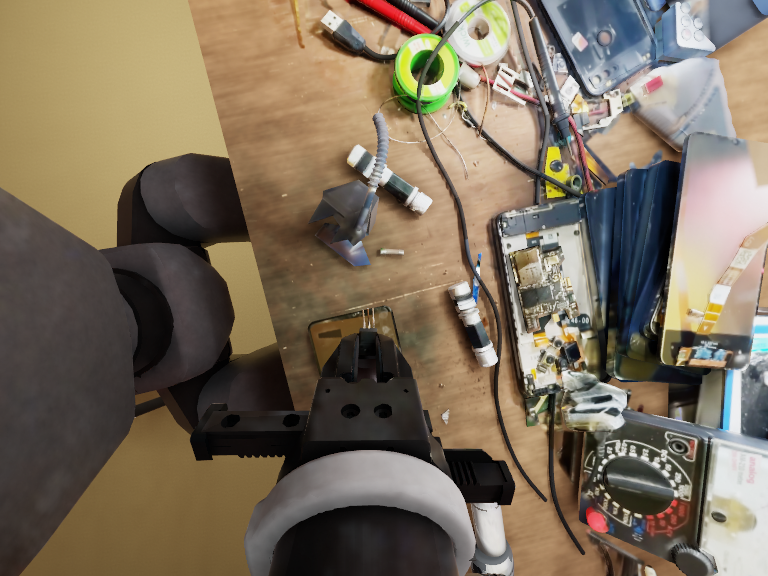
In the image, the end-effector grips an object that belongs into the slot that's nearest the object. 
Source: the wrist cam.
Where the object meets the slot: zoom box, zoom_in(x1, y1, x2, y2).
zoom_in(320, 280, 420, 380)
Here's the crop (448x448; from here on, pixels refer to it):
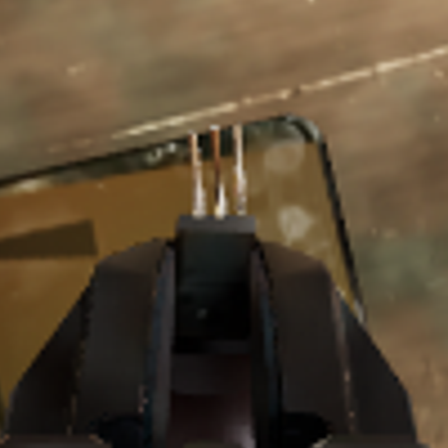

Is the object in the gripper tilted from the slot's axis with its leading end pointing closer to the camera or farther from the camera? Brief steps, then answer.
If it were straight, the object would be seen about 54° from end-on
It's seen about 57° from end-on
Its rear end leans 57 - 54 = 3° farther from the camera, so its leading end points closer to the camera
So: Closer

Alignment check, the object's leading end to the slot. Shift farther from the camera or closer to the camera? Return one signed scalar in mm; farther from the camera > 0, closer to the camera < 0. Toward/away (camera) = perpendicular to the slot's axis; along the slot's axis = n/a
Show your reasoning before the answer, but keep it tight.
Leading end at (207, 329), slot at (208, 343)
Gap along the axis ≈ 1.2 mm
Pushed straight in, it lands at (207, 336)
Its miss has a component of 7.0 px farther from the camera
Scale that way ≈ 4.34 px/mm
Offset = 7.0 / 4.34 = 1.6 mm
So: -1.6

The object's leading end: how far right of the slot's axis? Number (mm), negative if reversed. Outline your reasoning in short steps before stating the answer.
Leading end at (207, 329), slot at (208, 343)
Gap along the axis ≈ 1.2 mm
Pushed straight in, it lands at (207, 336)
Its miss has a component of 0.8 px left
Scale that way ≈ 7.1 px/mm
Offset = 0.8 / 7.1 = 0.1 mm
So: -0.1
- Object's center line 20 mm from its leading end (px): (212, 203)
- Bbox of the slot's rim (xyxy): [162, 332, 253, 354]
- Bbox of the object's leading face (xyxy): [165, 320, 249, 339]
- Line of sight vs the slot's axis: 53°
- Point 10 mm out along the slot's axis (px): (208, 283)
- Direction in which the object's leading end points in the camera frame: [-0.05, 0.93, 0.35]
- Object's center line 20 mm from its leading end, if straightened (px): (208, 207)
